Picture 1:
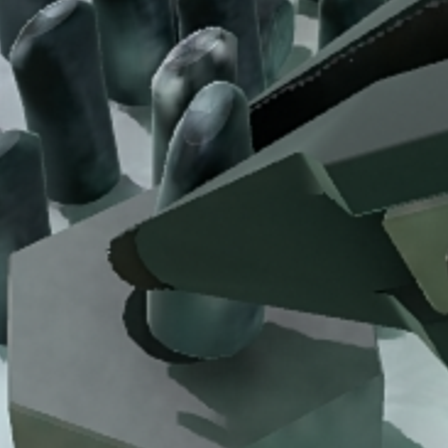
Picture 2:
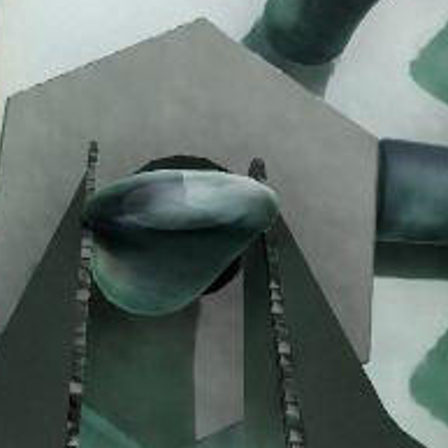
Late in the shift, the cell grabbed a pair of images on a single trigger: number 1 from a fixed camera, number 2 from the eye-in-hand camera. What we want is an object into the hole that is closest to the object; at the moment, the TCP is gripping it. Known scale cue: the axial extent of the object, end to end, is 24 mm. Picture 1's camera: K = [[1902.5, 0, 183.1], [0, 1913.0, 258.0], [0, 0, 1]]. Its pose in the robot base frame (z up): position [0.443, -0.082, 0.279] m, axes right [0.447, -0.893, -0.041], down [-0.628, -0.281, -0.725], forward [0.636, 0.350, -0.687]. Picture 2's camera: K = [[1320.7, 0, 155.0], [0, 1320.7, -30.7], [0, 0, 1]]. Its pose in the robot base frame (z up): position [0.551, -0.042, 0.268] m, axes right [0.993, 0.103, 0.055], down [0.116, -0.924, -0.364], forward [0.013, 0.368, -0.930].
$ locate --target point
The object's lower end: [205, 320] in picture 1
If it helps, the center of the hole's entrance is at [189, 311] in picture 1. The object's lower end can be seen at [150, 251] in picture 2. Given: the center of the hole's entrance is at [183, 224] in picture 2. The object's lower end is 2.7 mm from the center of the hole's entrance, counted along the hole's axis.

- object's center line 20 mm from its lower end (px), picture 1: [209, 154]
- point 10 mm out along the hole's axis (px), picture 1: [185, 236]
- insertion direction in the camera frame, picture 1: [0.04, 0.73, 0.69]
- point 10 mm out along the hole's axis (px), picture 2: [192, 202]
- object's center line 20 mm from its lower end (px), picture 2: [177, 216]
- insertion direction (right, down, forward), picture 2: [-0.05, 0.36, 0.93]
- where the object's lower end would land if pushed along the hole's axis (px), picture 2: [149, 256]
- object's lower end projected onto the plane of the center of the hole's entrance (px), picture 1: [206, 340]
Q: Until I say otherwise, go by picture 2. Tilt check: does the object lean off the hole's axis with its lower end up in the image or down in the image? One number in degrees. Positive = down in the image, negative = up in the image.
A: -2
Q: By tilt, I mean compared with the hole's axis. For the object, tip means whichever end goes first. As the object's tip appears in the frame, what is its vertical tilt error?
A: Tip tilted up
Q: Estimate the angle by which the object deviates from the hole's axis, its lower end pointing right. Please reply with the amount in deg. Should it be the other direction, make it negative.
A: -3
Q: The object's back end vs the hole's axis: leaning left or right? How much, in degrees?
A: right, 3°
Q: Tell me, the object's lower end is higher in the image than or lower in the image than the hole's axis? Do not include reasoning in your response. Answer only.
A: lower
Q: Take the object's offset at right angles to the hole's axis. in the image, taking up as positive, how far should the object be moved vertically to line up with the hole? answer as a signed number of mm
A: +3 mm
